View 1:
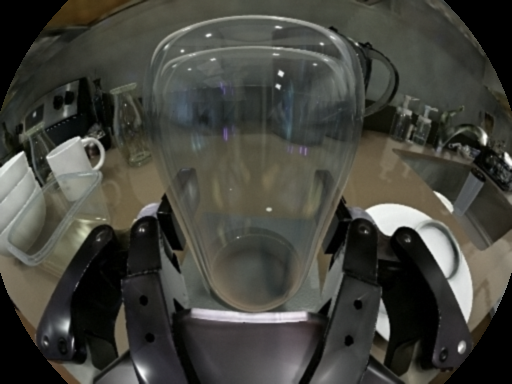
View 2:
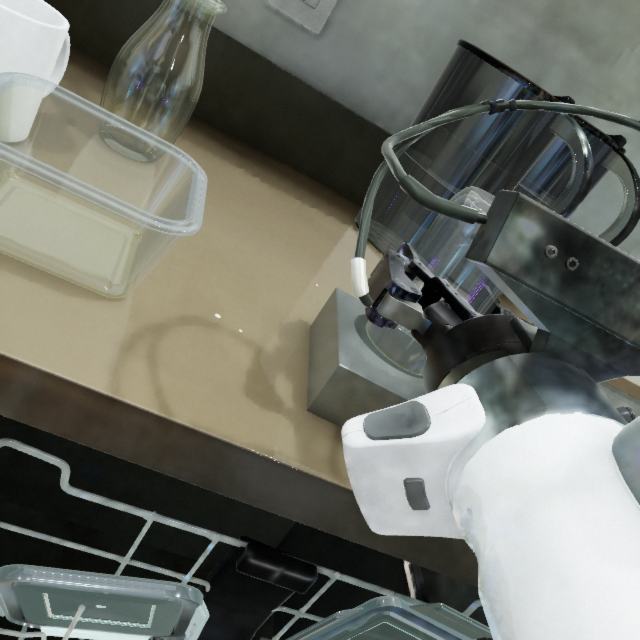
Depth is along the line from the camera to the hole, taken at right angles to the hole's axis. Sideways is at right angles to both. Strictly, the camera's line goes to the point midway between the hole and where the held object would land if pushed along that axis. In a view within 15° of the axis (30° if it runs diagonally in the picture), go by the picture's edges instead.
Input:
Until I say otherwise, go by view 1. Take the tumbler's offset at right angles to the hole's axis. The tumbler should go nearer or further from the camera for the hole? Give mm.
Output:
Further, 5 mm.
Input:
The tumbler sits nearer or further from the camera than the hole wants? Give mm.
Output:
Nearer, 5 mm.
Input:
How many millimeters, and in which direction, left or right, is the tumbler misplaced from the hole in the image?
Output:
3 mm, right
